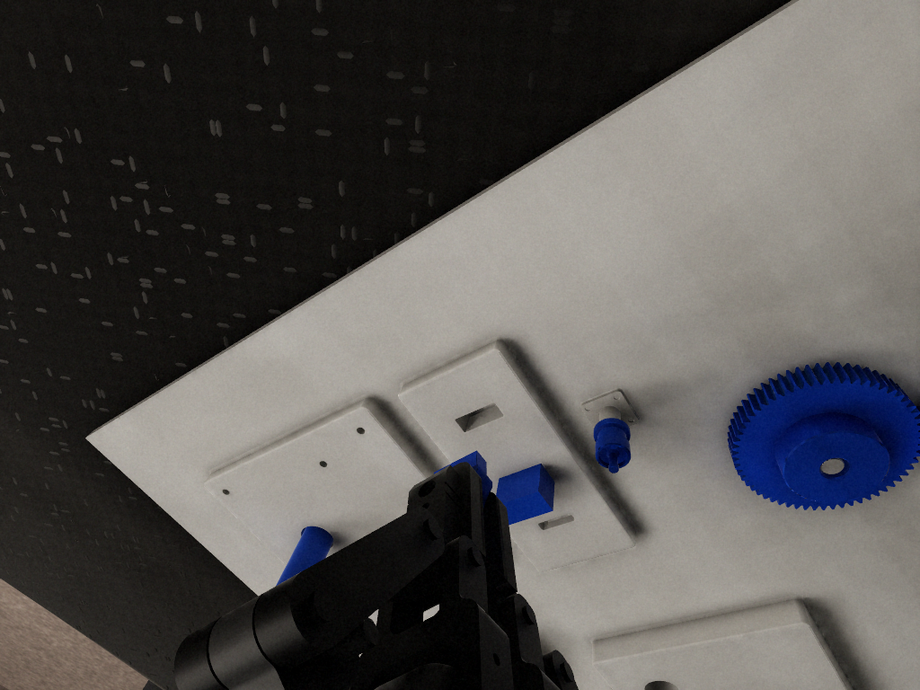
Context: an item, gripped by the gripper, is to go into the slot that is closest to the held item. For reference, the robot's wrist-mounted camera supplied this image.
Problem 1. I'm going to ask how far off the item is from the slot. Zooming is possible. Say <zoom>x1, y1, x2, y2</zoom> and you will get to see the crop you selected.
<zoom>380, 360, 530, 510</zoom>
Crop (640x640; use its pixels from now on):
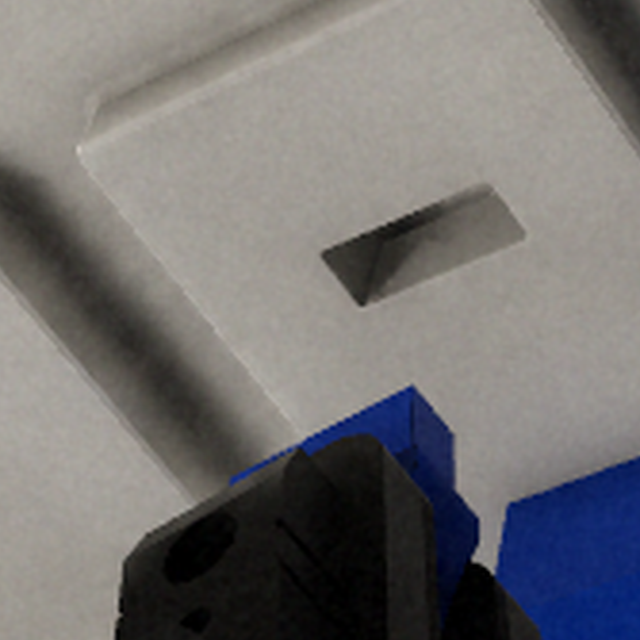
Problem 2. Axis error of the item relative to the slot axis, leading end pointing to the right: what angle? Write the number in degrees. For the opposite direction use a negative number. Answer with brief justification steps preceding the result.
Leading end at (341, 457)
10 mm back along its center line: (336, 538)
If it were straight, that would be at (318, 543)
The difference has a component of 17.0 px to the right
At about 12.61 px/mm, that's 17.0 / 12.61 = 1.3 mm
Its rear end leans asin(1.3 / 10) = 7° that way, so its leading end points to the left
=> -7
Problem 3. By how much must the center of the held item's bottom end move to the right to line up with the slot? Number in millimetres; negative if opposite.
2.4
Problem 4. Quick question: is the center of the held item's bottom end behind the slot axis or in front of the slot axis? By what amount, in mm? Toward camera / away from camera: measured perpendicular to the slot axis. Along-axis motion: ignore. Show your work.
Leading end at (341, 457), slot at (422, 246)
Gap along the axis ≈ 34.6 mm
Pushed straight in, it lands at (407, 205)
Its miss has a component of 36.2 px toward the viewer
Scale that way ≈ 8.25 px/mm
Offset = 36.2 / 8.25 = 4.4 mm
=> in front, 4.4 mm
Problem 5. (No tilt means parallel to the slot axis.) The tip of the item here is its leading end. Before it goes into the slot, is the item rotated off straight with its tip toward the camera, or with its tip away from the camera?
It's rotated with its tip away from the camera.
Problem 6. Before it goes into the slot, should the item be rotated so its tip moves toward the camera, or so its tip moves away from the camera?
It should be rotated so its tip moves toward the camera.
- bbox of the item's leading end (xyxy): [228, 383, 454, 528]
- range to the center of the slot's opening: 24.1 cm
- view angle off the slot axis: 39 deg
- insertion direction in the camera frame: [0.18, -0.51, 0.84]
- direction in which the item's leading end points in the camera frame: [0.03, -0.46, 0.89]
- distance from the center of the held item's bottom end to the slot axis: 5.0 mm
